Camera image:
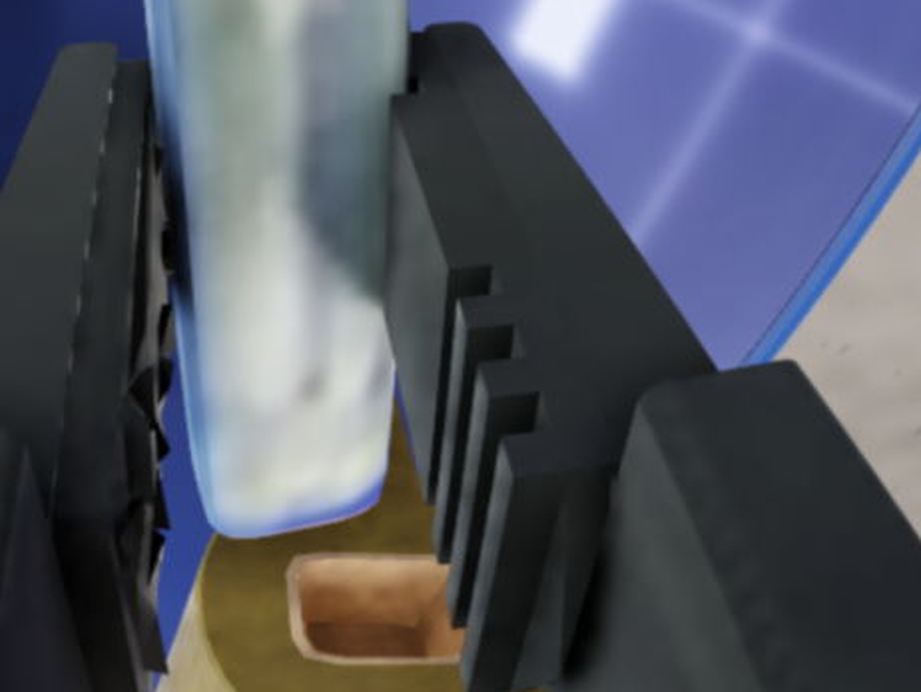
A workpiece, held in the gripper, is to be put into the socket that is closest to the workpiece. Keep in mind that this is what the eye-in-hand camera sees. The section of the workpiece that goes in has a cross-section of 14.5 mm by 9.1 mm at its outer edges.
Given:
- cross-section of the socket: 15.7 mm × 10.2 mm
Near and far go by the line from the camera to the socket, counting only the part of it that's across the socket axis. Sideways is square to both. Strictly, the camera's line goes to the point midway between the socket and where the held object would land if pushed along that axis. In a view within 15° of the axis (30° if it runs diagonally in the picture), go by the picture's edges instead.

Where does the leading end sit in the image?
(289, 498)
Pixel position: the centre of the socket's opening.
(388, 607)
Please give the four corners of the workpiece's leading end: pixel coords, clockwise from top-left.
(201, 476), (353, 447), (381, 520), (219, 553)
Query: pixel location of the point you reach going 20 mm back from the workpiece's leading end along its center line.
(283, 315)
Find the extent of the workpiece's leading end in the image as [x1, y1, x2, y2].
[201, 447, 381, 553]
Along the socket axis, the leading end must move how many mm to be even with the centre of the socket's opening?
8.7 mm
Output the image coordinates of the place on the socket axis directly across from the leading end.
(421, 552)
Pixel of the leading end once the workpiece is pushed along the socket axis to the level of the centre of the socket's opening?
(265, 556)
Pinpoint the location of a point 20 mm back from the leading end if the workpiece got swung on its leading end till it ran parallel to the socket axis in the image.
(357, 326)
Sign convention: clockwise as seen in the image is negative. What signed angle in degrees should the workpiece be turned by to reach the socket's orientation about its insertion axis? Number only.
-8
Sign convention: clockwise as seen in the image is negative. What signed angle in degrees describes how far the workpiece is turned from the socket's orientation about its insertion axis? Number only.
8
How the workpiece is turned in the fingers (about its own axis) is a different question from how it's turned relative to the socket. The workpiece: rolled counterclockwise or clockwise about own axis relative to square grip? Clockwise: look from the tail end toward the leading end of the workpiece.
Counterclockwise
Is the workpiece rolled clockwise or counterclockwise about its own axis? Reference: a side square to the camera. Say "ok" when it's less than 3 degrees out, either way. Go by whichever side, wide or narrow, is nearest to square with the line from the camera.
Counterclockwise
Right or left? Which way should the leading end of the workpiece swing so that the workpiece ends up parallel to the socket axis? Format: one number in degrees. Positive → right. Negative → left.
-14
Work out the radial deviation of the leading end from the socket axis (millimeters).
11.6 mm
